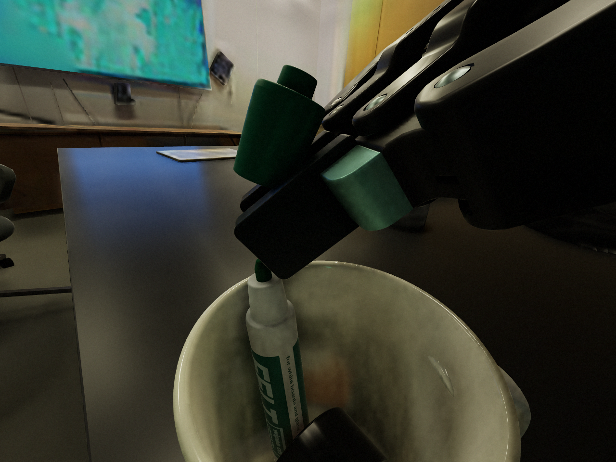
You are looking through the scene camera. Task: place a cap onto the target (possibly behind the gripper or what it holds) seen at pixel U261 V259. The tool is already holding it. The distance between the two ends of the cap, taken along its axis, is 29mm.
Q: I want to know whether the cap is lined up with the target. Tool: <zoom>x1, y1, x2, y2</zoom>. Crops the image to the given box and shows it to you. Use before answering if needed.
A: <zoom>130, 20, 400, 290</zoom>
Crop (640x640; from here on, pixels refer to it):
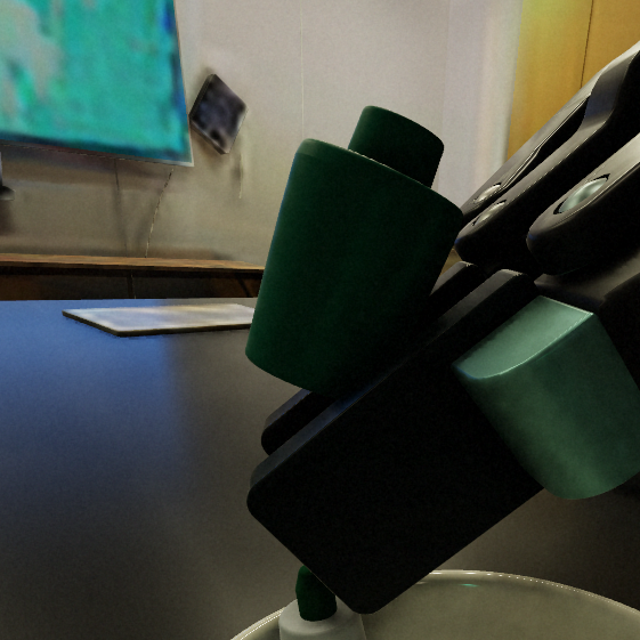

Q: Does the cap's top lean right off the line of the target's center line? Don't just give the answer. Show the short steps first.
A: Bottom at [313, 377]
20 mm back along its center line: [371, 206]
If it were straight, that would be at [312, 191]
The difference has a component of 59.2 px right
At about 9.34 px/mm, that's 59.2 / 9.34 = 6.3 mm
Its top leans asin(6.3 / 20) = 18° that way, so its bottom points left
=> Yes

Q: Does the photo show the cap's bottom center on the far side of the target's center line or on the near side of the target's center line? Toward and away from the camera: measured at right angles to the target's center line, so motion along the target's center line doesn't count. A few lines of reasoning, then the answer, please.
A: Bottom at [313, 377], target at [312, 566]
Gap along the axis ≈ 25.2 mm
Pushed straight on, it lands at [314, 559]
Its miss has a component of 6.7 px to the far side
Scale that way ≈ 3.71 px/mm
Offset = 6.7 / 3.71 = 1.8 mm
=> Far side

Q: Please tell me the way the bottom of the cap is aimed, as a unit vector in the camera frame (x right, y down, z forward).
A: [-0.37, 0.87, 0.32]

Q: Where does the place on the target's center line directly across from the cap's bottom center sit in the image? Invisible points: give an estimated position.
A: [311, 380]
